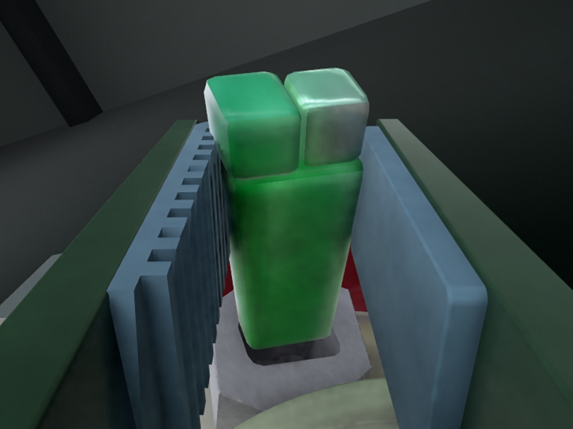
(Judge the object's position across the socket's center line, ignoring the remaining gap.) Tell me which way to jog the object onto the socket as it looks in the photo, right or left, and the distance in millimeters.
Right, 1.9 millimeters

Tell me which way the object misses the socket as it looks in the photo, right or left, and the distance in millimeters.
Left, 1.9 millimeters

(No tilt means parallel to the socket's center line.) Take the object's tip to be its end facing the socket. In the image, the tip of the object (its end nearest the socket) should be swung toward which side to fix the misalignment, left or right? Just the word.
left

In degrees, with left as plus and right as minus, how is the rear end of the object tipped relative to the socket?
+6°
